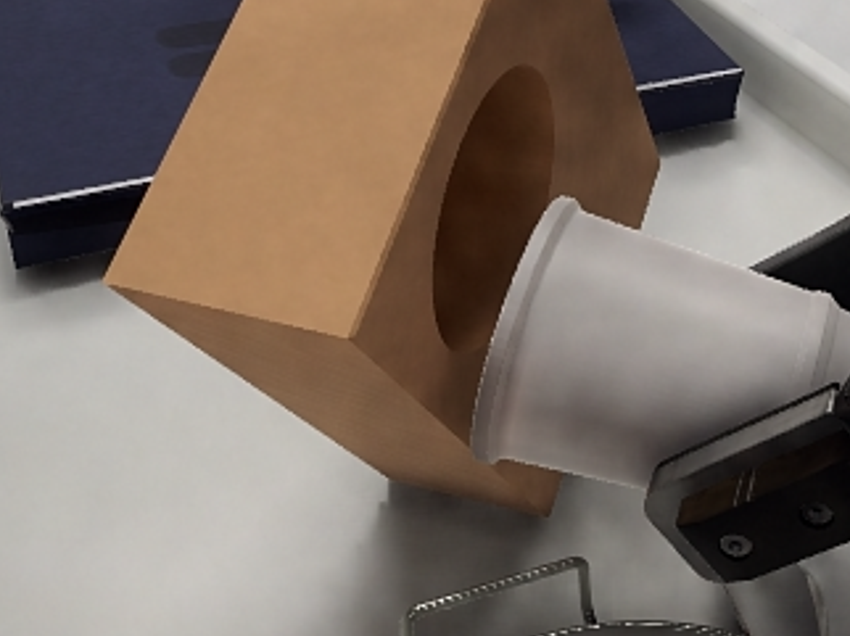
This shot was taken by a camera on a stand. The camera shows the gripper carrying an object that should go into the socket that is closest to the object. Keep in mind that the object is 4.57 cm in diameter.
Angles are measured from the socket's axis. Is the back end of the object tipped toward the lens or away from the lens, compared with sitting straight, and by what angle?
Away from the lens, 9°

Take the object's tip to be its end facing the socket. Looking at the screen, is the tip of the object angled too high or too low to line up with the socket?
Too high

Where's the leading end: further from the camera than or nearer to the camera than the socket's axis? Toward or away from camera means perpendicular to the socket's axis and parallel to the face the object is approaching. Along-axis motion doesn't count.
further

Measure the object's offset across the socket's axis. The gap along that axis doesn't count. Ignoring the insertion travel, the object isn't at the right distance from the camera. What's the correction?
Bring it closer to the camera.

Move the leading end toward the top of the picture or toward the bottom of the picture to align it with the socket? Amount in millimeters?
up, 18.3 mm
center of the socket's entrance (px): (499, 208)
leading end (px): (520, 325)
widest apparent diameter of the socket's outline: 296 px
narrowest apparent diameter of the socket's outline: 102 px
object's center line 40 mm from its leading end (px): (747, 390)
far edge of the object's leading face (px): (541, 323)
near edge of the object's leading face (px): (495, 327)
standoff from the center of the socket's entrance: 7.0 mm
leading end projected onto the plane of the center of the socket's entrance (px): (482, 316)
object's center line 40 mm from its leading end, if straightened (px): (748, 376)
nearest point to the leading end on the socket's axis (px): (538, 216)
